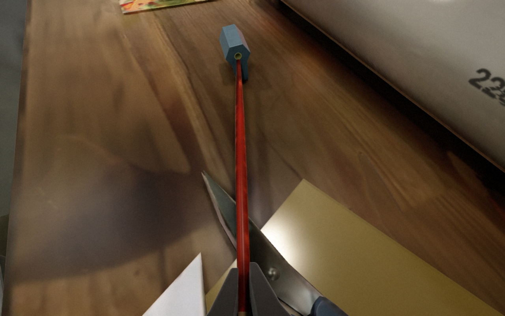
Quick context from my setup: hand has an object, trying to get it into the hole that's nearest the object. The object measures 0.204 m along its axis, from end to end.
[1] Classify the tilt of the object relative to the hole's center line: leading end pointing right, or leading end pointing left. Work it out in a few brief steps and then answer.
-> Leading end at (238, 60)
50 mm back along its center line: (238, 101)
If it were straight, that would be at (252, 100)
The difference has a component of 13.8 px left
At about 1.4 px/mm, that's 13.8 / 1.4 = 9.9 mm
Its tail end leans asin(9.9 / 50) = 11° that way, so its leading end points right
Final answer: Right
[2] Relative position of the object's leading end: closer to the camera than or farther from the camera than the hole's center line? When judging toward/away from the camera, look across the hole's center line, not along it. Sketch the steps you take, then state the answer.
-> Leading end at (238, 60), hole at (238, 56)
Gap along the axis ≈ 2.1 mm
Pushed straight in, it lands at (237, 59)
Its miss has a component of 2.6 px farther from the camera
Scale that way ≈ 1.07 px/mm
Offset = 2.6 / 1.07 = 2.4 mm
Final answer: Farther
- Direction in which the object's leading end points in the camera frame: [-0.04, -0.82, 0.58]
